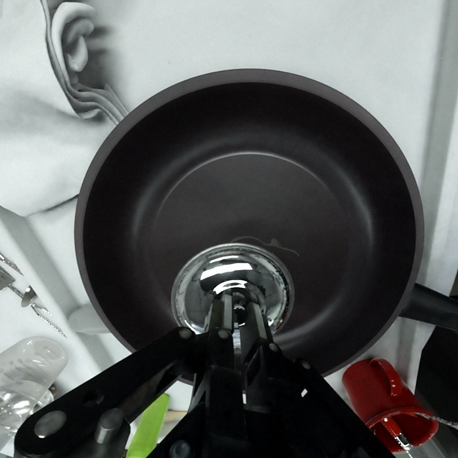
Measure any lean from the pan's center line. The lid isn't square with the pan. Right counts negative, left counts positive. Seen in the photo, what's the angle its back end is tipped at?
-6.0°
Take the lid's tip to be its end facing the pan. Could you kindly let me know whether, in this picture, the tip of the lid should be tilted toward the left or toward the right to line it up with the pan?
The tip should be tilted toward the right.
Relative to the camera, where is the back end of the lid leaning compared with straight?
Toward the camera
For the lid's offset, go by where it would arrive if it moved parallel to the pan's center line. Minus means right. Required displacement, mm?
-14.1 mm
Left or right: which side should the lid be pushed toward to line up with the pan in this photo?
right
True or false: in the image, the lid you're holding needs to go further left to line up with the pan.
False
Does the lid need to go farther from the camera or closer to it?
Farther from the camera, by 2.9 mm.
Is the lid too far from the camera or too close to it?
Too close to the camera, by 2.9 mm.
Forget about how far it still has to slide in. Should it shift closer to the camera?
No
